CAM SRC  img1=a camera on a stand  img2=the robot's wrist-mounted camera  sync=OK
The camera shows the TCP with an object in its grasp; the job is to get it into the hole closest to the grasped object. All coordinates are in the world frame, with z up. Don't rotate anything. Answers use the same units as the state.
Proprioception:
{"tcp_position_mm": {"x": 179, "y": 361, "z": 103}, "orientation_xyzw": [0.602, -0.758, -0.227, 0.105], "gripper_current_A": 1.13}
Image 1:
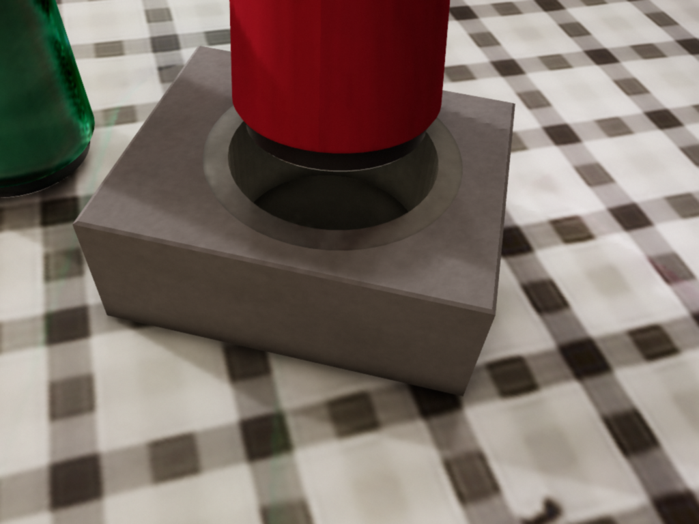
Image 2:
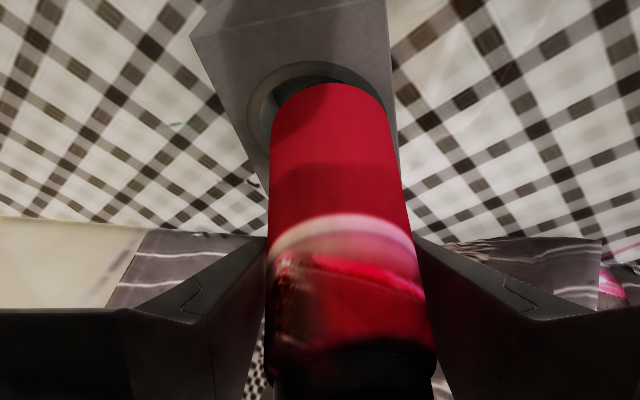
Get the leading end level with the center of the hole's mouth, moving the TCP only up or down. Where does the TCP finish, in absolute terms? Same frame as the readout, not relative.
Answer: {"x": 179, "y": 361, "z": 99}

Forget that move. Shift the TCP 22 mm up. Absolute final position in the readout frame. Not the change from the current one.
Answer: {"x": 179, "y": 361, "z": 125}
